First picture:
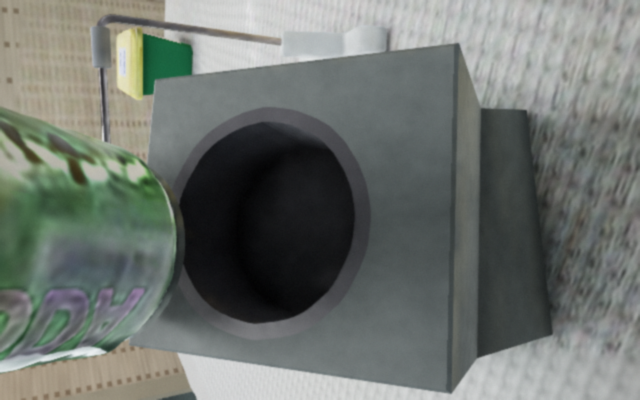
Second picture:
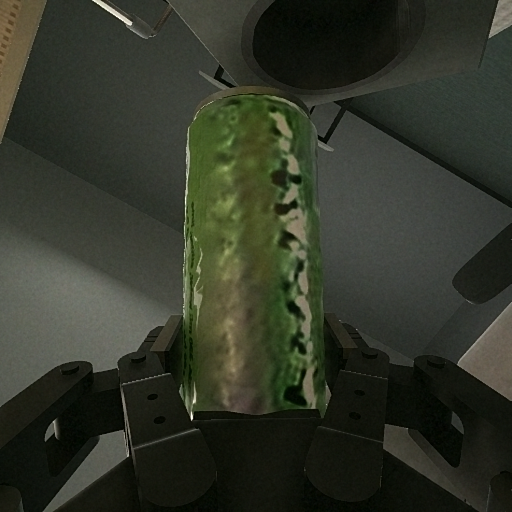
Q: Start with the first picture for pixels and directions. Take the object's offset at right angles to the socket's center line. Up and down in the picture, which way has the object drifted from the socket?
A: Down
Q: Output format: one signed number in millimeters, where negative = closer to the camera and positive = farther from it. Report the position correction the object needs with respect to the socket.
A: -36.3
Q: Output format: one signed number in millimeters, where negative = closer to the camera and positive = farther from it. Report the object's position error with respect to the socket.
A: 36.3
